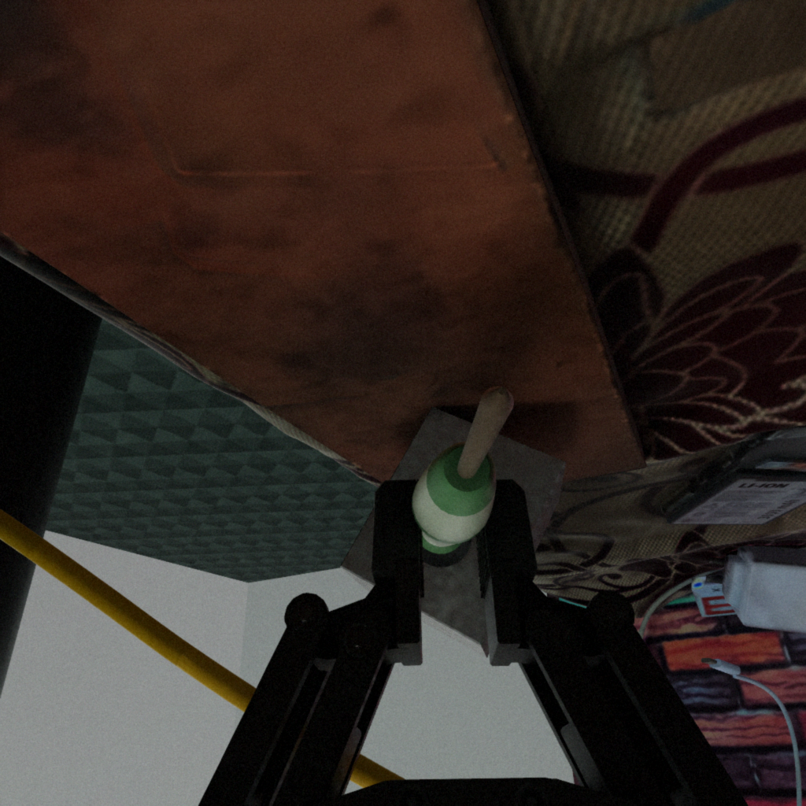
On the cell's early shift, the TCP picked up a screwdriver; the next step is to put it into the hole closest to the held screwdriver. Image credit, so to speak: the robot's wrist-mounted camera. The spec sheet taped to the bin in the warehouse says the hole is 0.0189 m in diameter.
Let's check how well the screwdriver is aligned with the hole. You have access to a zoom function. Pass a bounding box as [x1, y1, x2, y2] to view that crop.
[340, 430, 560, 650]
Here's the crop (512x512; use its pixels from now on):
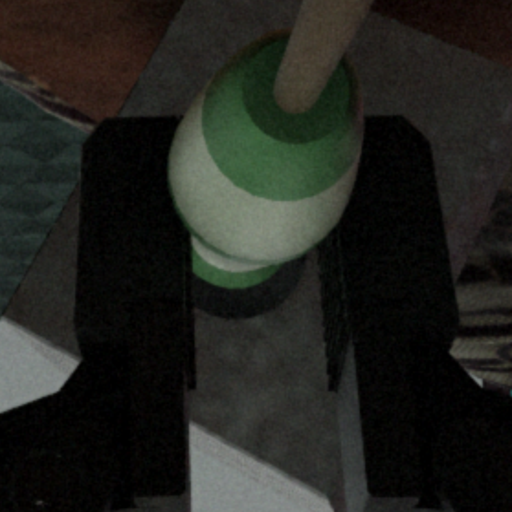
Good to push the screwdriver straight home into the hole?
Not yet. Swing the screwdriver's rear end 3° left and 15° away from the camera, pivoting on its leading end. Shift the screwdriver 2 mm away from the camera. Then slide it straight in.
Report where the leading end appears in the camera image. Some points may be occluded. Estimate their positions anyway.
(233, 226)
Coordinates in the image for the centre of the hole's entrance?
(236, 248)
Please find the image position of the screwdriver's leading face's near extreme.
(255, 283)
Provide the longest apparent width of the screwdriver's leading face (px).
120
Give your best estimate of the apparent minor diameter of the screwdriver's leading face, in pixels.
117
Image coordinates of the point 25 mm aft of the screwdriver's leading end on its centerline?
(240, 210)
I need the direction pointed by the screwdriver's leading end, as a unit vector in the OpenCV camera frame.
[0.03, 0.27, 0.96]
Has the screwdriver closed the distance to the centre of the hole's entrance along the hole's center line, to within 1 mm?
no
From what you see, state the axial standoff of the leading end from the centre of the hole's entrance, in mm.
16
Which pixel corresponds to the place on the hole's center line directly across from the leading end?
(222, 213)
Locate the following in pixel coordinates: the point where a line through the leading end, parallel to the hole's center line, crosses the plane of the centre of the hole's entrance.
(247, 261)
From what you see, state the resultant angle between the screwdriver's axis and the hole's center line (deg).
15
